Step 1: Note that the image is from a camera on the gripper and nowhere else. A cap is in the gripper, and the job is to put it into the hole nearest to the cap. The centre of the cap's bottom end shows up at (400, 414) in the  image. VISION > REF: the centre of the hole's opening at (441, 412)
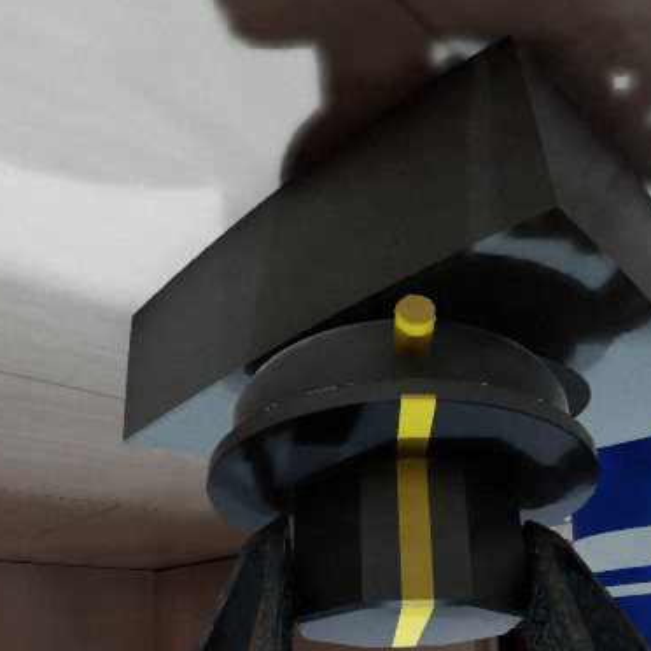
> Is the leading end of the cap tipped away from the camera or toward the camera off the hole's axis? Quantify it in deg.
10° away
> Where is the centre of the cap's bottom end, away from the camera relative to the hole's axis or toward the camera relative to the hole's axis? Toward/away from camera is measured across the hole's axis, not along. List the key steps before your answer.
Leading end at (400, 414), hole at (441, 412)
Gap along the axis ≈ 12.0 mm
Pushed straight in, it lands at (396, 362)
Its miss has a component of 52.1 px toward the camera
Scale that way ≈ 1.49 px/mm
Offset = 52.1 / 1.49 = 35.0 mm
=> Toward
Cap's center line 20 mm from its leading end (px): (404, 501)
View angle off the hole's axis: 71°
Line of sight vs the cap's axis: 60°
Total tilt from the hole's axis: 10°
